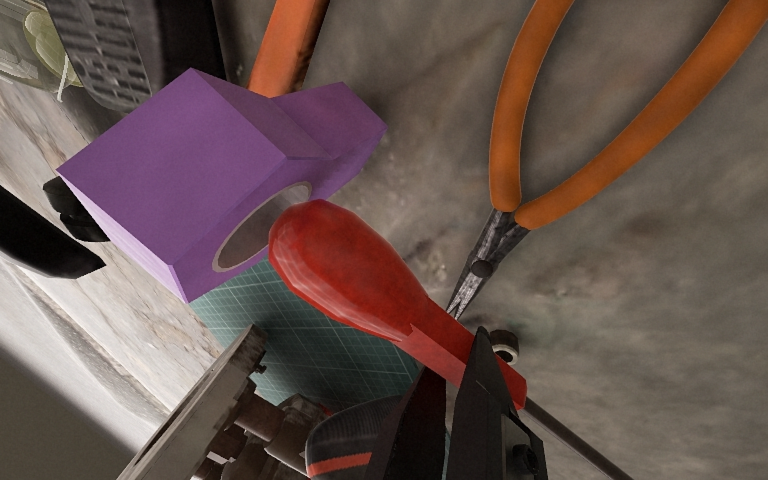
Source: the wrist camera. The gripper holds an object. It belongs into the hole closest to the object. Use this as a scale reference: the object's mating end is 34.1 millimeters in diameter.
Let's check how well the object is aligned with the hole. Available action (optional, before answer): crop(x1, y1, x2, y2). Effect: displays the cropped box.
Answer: crop(80, 0, 480, 400)
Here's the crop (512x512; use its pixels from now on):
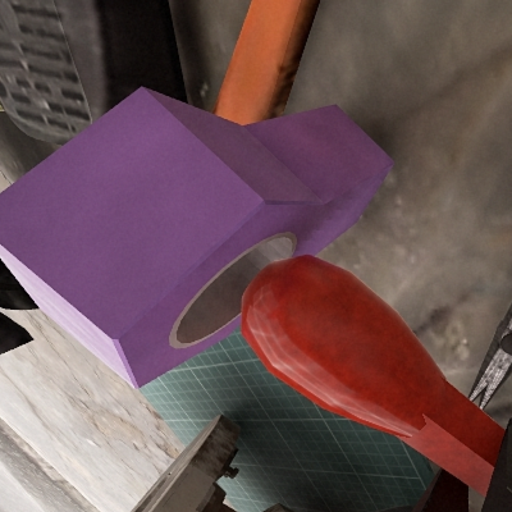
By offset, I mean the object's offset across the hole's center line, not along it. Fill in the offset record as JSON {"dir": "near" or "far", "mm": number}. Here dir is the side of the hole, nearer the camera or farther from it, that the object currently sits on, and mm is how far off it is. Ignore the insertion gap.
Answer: {"dir": "near", "mm": 3}
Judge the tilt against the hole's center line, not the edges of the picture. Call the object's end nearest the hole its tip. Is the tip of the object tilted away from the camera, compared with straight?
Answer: No
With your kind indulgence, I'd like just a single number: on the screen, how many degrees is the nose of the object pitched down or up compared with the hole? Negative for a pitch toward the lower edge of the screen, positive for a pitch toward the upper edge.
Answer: -5°
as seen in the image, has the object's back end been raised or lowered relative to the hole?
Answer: it's been raised.
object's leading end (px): (260, 280)
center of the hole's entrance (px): (240, 290)
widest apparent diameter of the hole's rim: 152 px
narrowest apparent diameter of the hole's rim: 42 px
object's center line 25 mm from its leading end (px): (333, 336)
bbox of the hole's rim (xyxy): [176, 237, 292, 343]
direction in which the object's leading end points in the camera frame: [-0.77, -0.62, -0.14]
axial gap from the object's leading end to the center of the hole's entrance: 2 mm
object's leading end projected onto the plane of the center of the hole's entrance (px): (253, 274)
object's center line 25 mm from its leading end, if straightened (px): (328, 342)
